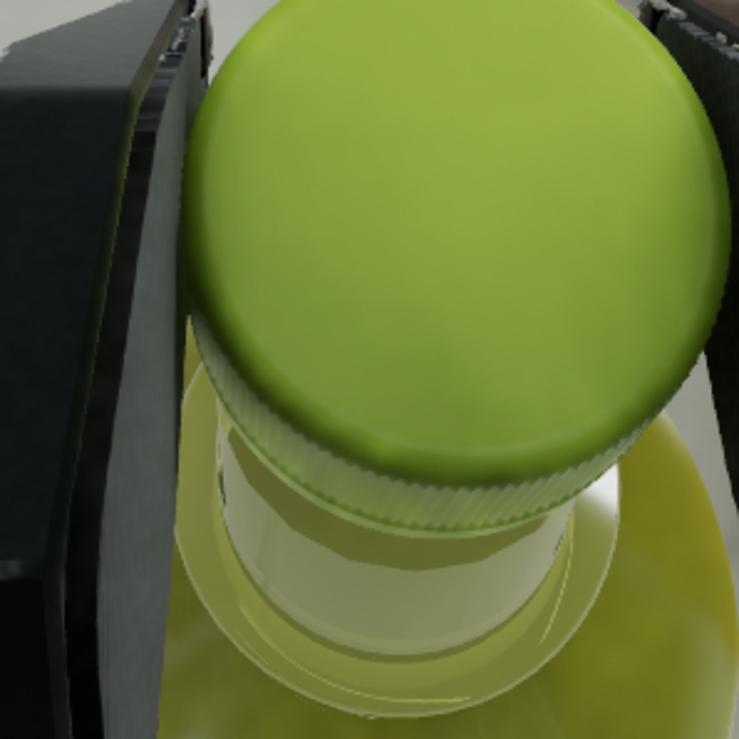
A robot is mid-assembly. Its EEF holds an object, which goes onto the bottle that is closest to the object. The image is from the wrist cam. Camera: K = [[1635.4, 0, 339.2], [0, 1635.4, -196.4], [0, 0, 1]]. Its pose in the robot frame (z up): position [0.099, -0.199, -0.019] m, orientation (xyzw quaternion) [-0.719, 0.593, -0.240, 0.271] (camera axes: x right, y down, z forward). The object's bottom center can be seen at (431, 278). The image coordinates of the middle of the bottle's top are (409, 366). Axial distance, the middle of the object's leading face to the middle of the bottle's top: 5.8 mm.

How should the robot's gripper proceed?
Swing the object's upper end 2° to the left and 11° further from the camera, pivoting on its bottom. Shift the object 0.6 mm to the left and 3.2 mm nearer to the camera. Then slide it straight on.
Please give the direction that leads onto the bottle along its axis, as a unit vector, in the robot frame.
[0.00, 0.00, -1.00]
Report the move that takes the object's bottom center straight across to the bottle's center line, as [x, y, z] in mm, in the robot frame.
[-3.2, 0.6, 0.0]
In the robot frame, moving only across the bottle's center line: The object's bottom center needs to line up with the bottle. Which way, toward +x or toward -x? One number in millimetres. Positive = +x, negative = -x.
-3.2
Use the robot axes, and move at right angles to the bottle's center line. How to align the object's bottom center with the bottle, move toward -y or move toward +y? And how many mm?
+y, 0.6 mm
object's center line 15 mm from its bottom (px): (453, 203)
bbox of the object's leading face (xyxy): [190, 53, 671, 539]
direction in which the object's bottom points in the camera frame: [-0.03, 0.51, 0.86]
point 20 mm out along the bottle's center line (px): (430, 208)
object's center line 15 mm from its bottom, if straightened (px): (449, 150)
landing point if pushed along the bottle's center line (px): (426, 319)
